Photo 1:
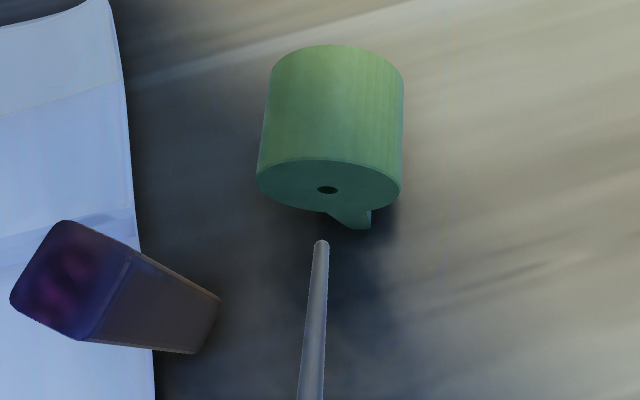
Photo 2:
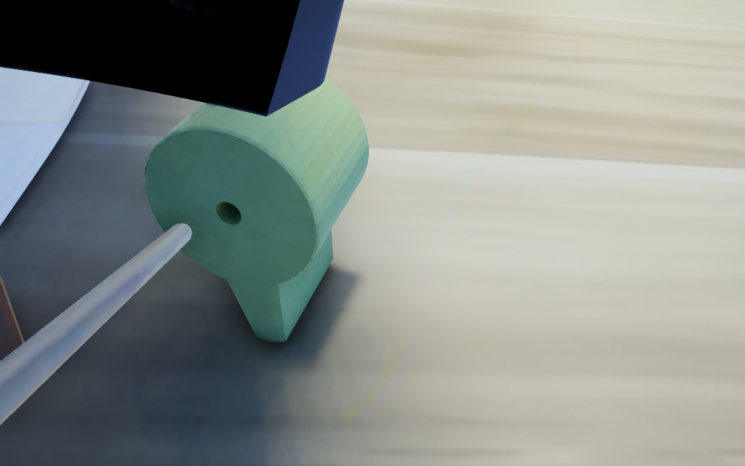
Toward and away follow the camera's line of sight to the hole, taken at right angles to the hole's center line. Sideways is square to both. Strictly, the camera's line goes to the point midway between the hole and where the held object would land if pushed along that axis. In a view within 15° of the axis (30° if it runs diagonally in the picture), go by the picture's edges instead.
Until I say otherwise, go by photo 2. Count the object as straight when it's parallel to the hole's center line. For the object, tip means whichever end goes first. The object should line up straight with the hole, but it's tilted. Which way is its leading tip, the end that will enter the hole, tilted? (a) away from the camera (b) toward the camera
a
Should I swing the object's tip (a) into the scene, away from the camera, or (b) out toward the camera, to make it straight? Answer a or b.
b
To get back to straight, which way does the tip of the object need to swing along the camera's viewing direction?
Toward the camera
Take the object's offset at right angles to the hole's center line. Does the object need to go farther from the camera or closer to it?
Farther from the camera, by 8.0 mm.
